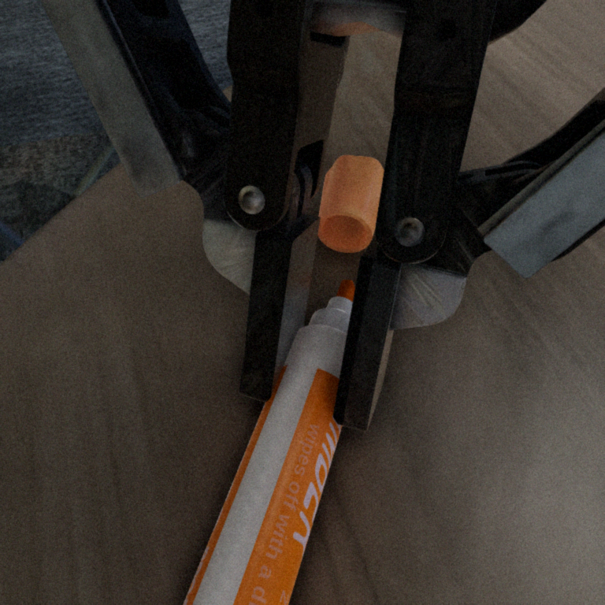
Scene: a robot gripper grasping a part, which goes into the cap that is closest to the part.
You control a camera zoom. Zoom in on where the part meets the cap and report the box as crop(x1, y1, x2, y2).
crop(260, 200, 460, 400)
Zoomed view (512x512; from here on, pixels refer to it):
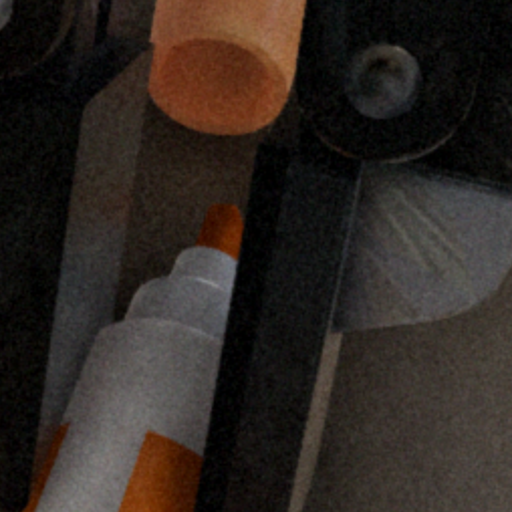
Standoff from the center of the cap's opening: 16 mm
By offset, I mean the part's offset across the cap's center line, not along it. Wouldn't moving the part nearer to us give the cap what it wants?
Yes
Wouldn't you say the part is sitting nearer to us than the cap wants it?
No
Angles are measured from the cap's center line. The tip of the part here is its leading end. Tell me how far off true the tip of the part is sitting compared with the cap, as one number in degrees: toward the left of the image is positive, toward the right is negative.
-5°
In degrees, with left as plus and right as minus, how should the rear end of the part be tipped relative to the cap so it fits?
-5°
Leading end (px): (228, 216)
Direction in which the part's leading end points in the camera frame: [0.31, -0.76, 0.58]
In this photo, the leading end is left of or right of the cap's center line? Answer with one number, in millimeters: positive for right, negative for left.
5
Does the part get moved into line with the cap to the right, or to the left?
left
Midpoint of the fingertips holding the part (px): (136, 486)
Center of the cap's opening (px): (214, 85)
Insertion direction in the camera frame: [0.23, -0.77, 0.59]
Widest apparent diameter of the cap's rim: 119 px
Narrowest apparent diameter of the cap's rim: 84 px
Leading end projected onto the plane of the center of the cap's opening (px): (255, 104)
